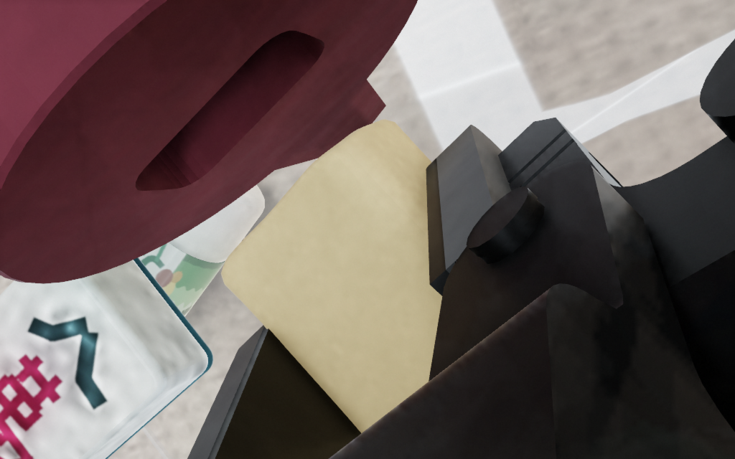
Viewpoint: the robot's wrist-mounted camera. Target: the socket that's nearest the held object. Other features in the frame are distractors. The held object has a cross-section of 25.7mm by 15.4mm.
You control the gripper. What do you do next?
Swing the held object's rear end 2° to the left and 3° nearer to the camera, pivoting on its leading end. Twist it 16° clockwise, as seen from its rear end. Move the held object 1.6 mm further from the camera. Then push it straight in.

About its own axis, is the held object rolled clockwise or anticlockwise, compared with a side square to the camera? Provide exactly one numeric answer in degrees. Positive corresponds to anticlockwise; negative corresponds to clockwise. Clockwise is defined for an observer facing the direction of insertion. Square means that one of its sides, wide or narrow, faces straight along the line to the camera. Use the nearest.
33

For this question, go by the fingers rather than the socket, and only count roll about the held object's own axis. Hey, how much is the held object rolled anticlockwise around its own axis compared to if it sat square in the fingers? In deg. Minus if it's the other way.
15

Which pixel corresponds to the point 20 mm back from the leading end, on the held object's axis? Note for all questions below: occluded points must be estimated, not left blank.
(418, 324)

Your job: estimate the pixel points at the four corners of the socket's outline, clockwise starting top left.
(281, 24), (333, 45), (192, 188), (121, 191)

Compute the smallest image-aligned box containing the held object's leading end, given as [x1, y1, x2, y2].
[214, 112, 382, 271]

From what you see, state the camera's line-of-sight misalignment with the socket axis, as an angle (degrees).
70°

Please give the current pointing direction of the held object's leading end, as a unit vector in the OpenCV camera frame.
[-0.67, -0.74, 0.09]

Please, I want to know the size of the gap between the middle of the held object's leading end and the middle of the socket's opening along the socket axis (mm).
12.7 mm

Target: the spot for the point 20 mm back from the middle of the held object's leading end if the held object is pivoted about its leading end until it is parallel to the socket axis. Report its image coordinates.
(412, 329)

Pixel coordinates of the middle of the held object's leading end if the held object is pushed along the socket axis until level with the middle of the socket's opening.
(230, 110)
